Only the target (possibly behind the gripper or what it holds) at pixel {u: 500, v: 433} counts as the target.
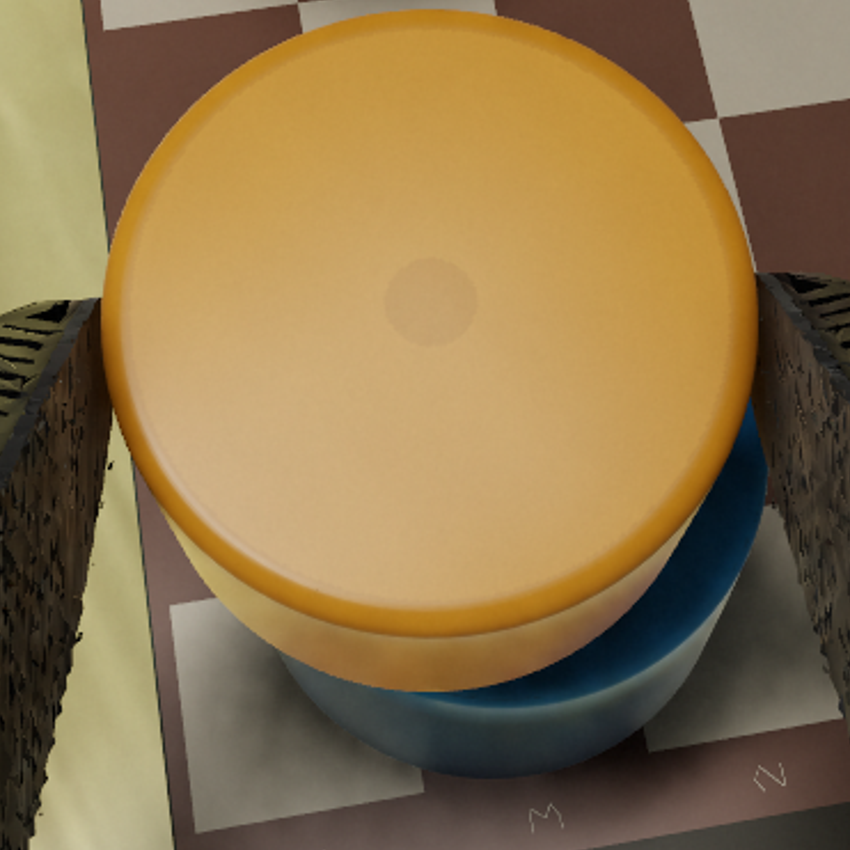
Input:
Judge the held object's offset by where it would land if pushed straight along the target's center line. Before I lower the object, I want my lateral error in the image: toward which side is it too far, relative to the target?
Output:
The left.
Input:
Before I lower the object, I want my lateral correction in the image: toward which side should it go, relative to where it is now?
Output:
The right.
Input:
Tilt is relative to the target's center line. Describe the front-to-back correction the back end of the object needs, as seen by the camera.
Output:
Leaning away from the camera
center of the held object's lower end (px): (429, 416)
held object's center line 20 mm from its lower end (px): (430, 359)
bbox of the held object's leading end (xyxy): [154, 162, 702, 692]
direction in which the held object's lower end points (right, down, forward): [-0.02, 0.32, 0.95]
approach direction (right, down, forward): [-0.02, 0.43, 0.90]
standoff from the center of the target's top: 4.0 mm
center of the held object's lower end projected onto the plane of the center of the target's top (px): (429, 431)
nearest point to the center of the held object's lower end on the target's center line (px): (502, 418)
